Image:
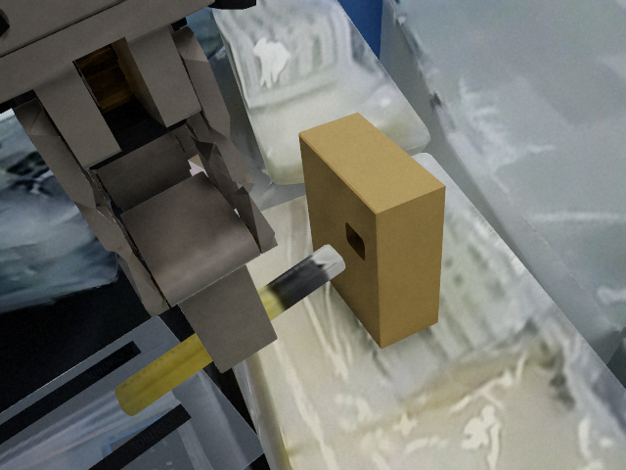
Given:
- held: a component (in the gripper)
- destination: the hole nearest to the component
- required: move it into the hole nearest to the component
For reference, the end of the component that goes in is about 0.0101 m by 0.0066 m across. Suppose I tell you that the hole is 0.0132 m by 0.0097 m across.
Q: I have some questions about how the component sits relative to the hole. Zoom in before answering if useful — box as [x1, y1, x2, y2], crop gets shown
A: [180, 150, 390, 360]
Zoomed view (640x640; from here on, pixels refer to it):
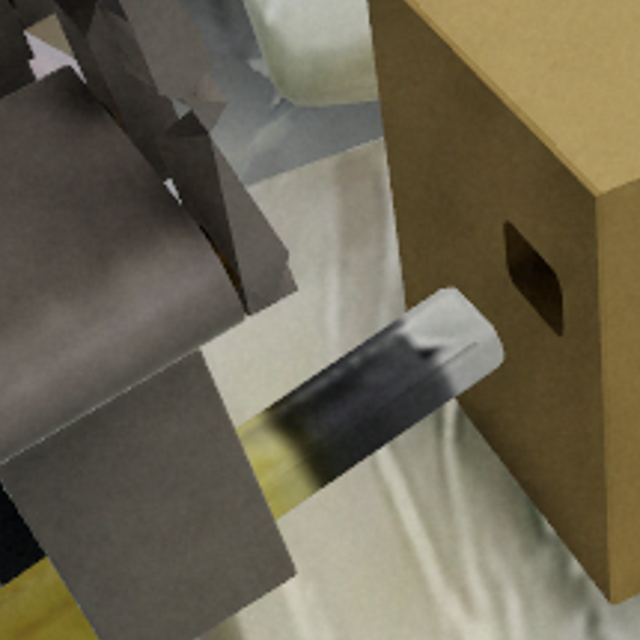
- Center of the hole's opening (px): (533, 278)
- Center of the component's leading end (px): (481, 319)
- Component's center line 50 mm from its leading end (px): (95, 584)
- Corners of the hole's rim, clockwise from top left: (502, 213), (561, 279), (564, 344), (507, 277)
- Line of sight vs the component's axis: 80 degrees
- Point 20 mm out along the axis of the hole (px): (374, 344)
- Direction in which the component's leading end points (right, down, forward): [0.82, -0.55, 0.16]
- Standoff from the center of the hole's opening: 8.5 mm
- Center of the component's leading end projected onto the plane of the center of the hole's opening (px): (548, 291)
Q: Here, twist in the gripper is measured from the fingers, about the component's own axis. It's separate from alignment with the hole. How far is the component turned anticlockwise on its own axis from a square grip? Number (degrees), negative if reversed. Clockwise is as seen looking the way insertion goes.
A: 0
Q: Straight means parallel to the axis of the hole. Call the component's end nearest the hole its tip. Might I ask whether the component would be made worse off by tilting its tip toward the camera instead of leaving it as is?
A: Yes
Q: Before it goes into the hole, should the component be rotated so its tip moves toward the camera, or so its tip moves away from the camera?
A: It should be rotated so its tip moves away from the camera.
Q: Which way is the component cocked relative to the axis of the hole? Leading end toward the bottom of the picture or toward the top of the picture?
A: Up
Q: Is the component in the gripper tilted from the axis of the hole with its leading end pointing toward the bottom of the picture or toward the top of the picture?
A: Up
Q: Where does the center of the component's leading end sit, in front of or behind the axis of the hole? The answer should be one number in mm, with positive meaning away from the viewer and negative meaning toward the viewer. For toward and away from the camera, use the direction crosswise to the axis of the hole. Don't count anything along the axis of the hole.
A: -2.9
